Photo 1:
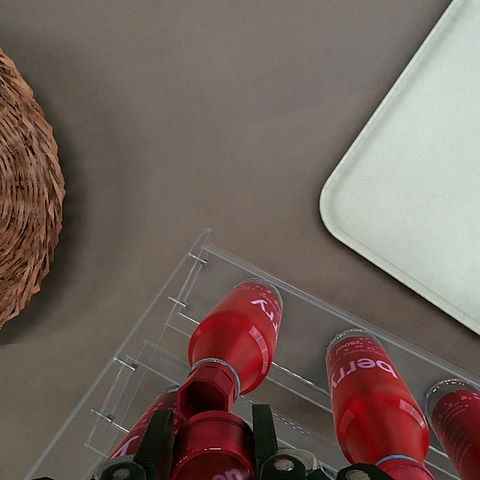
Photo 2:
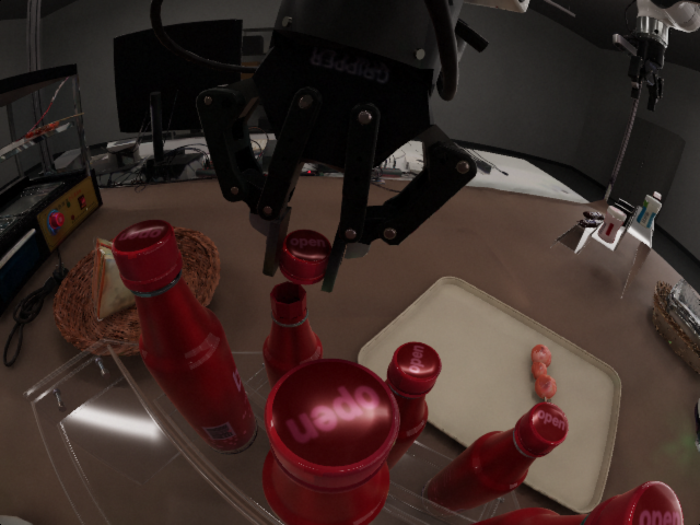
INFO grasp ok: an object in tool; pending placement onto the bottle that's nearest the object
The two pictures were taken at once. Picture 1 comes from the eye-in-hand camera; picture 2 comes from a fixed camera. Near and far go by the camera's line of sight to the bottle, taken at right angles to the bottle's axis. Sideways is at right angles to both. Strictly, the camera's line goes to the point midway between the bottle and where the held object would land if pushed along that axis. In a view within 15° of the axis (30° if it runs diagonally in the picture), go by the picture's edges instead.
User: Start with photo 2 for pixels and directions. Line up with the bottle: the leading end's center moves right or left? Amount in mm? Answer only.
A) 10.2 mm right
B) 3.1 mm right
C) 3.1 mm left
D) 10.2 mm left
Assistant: D

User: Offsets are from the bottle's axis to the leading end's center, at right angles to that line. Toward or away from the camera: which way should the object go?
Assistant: Away from the camera

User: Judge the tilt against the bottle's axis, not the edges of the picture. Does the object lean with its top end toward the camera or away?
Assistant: toward

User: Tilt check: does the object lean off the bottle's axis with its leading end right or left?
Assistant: Left

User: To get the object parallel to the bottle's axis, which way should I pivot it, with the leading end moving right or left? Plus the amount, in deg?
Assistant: Right, 7.6 deg

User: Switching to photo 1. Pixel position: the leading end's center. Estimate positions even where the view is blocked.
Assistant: x=215, y=447

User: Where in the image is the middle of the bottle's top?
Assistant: x=202, y=404

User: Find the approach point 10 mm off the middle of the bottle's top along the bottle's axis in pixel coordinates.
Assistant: x=195, y=415

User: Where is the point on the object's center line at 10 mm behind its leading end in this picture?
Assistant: x=214, y=468

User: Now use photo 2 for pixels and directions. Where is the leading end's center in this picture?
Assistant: x=303, y=265

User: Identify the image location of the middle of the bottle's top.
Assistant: x=288, y=293

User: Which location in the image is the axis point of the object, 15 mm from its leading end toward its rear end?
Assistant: x=307, y=247

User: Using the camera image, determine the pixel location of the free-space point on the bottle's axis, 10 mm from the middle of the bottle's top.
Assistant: x=287, y=281

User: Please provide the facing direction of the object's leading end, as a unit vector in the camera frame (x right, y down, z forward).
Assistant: [-0.25, 0.67, 0.70]

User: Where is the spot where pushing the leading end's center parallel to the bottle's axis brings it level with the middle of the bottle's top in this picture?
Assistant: x=303, y=298

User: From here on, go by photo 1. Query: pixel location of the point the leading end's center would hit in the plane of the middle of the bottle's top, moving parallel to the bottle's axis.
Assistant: x=228, y=411
